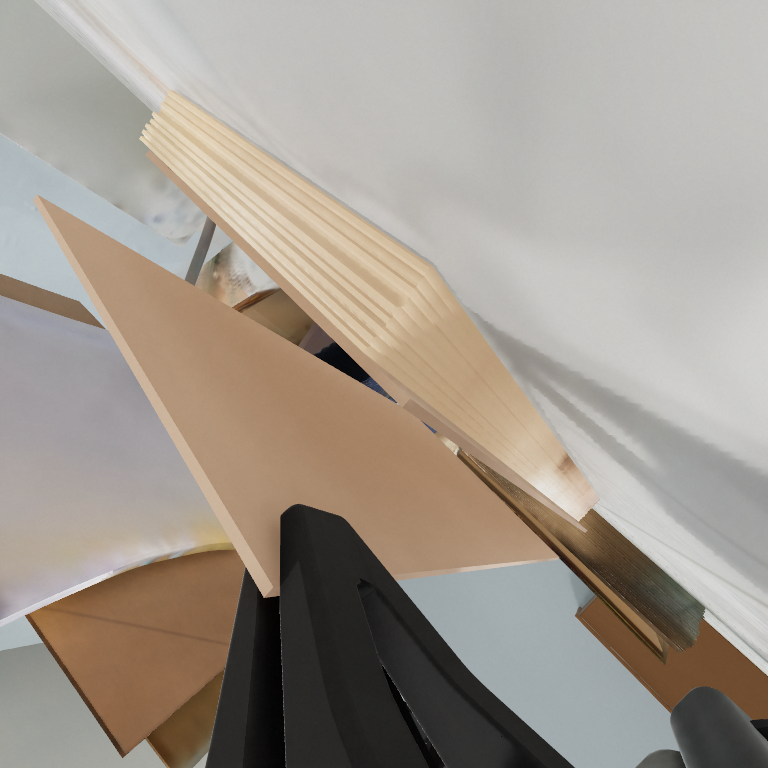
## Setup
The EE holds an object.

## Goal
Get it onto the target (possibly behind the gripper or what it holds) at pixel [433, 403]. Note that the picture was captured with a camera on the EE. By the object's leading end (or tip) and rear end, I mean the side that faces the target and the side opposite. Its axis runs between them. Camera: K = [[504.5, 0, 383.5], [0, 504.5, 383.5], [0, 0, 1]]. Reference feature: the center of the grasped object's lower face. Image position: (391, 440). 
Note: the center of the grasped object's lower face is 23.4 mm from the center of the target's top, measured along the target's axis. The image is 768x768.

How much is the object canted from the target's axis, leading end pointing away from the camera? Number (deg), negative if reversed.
-1
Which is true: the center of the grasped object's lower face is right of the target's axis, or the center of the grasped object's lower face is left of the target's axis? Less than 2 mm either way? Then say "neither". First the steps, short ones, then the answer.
Leading end at (391, 440), target at (433, 403)
Gap along the axis ≈ 23.4 mm
Pushed straight on, it lands at (428, 400)
Its miss has a component of 6.3 px left
Scale that way ≈ 2.27 px/mm
Offset = 6.3 / 2.27 = 2.8 mm
=> left
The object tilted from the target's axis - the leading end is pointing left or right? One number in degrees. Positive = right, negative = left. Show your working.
Leading end at (391, 440)
10 mm back along its center line: (376, 457)
If it were straight, that would be at (376, 457)
The difference has a component of 0.2 px right
At about 2.33 px/mm, that's 0.2 / 2.33 = 0.1 mm
Its rear end leans asin(0.1 / 10) = 1° that way, so its leading end points left
=> -1
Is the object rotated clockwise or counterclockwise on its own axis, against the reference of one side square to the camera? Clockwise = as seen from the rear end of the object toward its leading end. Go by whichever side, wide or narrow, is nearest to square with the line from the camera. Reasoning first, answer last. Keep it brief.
Across its leading end, its midline runs from (307, 352) to (507, 563)
Square to the camera, that would run from (277, 338) to (511, 548)
So it's rolled about 26° counterclockwise
=> counterclockwise
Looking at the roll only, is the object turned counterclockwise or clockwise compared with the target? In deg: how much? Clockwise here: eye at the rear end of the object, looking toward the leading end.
clockwise, 2°
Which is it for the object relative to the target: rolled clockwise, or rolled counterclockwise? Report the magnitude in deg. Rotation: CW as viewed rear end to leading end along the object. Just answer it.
clockwise, 2°
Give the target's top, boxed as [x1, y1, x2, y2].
[149, 160, 579, 529]
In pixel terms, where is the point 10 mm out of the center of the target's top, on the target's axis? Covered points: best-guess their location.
(419, 419)
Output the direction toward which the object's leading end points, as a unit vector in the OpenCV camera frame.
[0.65, -0.75, -0.09]
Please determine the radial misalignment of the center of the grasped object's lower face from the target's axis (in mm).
17.5 mm
